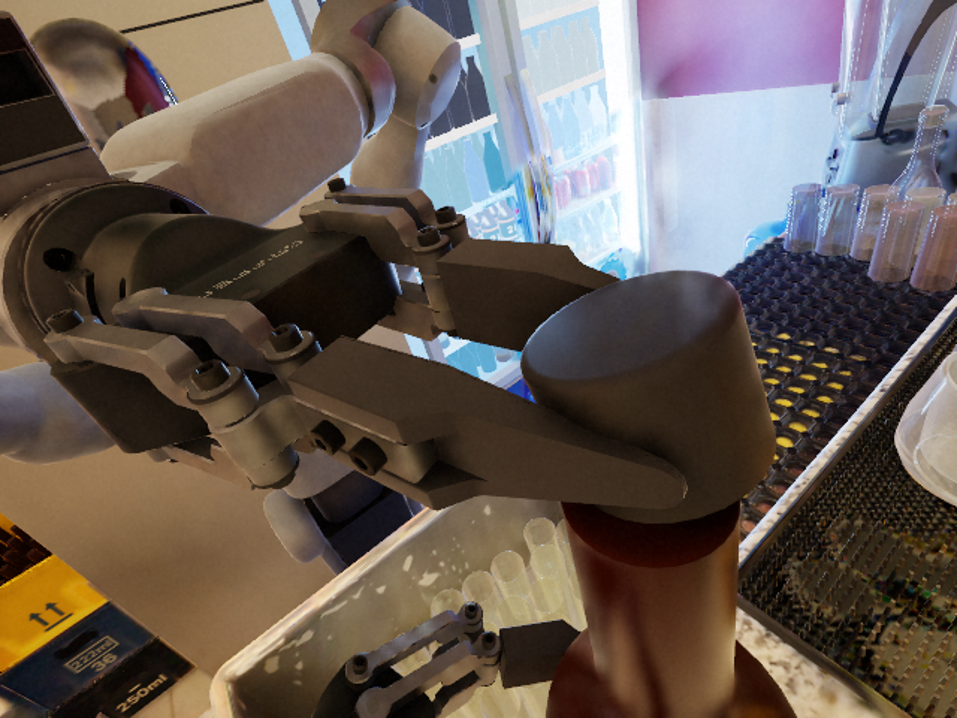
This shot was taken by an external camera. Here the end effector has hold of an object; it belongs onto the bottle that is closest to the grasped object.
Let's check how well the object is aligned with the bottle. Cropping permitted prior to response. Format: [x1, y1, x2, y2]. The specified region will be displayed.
[400, 260, 840, 700]
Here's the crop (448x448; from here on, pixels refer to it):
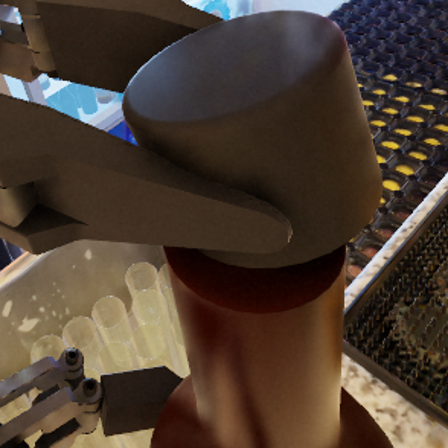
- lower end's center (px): (269, 189)
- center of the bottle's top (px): (248, 229)
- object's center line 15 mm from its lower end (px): (240, 113)
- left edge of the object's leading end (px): (176, 205)
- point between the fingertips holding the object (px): (320, 142)
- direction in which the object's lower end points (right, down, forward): [0.44, 0.81, 0.38]
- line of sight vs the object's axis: 50°
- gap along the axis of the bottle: 5.5 mm
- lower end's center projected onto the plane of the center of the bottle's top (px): (270, 212)

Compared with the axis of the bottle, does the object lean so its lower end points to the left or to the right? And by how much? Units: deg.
13° right

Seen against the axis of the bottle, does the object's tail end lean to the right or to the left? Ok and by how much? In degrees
13° left

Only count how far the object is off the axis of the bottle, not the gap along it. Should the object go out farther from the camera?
No

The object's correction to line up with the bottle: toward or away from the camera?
Toward

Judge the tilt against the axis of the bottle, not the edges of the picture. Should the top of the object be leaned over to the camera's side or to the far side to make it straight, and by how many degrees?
To the camera's side, 5 degrees.

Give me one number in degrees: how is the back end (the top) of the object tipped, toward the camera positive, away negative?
-5°
